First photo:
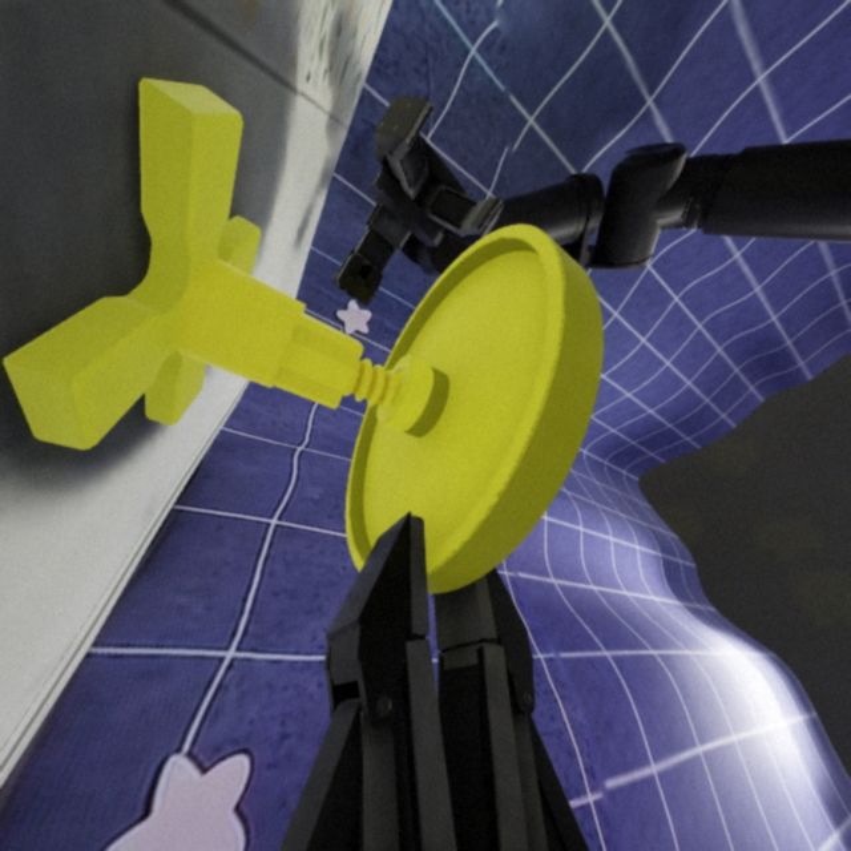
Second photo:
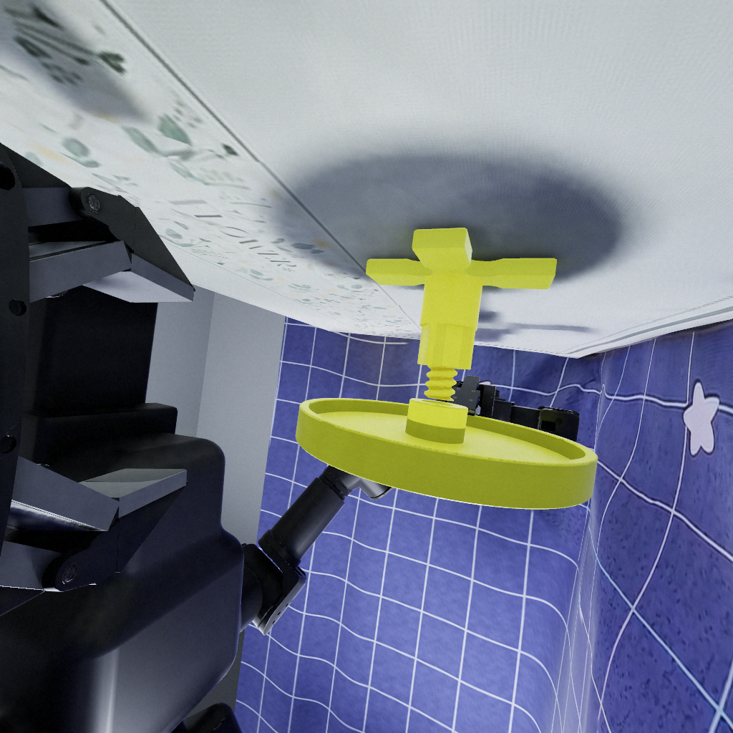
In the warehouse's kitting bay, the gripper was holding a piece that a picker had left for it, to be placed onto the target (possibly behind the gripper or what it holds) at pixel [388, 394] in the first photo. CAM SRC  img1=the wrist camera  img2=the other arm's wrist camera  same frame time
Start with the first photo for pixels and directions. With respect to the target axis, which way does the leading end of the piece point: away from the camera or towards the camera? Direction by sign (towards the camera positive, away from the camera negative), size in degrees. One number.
-1
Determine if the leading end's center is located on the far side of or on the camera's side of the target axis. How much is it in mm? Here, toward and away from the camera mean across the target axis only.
6.3 mm to the far side
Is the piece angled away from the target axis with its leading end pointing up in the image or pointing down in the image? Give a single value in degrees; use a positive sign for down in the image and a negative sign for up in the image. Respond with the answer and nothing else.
+1
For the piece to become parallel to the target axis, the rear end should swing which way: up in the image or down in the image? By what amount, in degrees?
1° down
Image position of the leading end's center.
(392, 388)
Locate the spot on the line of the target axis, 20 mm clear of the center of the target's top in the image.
(419, 408)
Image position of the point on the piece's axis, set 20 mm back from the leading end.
(423, 402)
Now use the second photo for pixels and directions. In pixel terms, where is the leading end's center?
(438, 403)
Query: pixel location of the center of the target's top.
(439, 398)
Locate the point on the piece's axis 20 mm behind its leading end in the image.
(434, 430)
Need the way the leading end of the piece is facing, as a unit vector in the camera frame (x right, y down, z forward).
[0.14, -0.99, 0.00]
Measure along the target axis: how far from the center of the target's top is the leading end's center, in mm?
2.8 mm
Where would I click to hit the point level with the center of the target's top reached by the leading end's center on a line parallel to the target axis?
(439, 399)
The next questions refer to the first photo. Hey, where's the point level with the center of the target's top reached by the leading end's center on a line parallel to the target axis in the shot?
(388, 386)
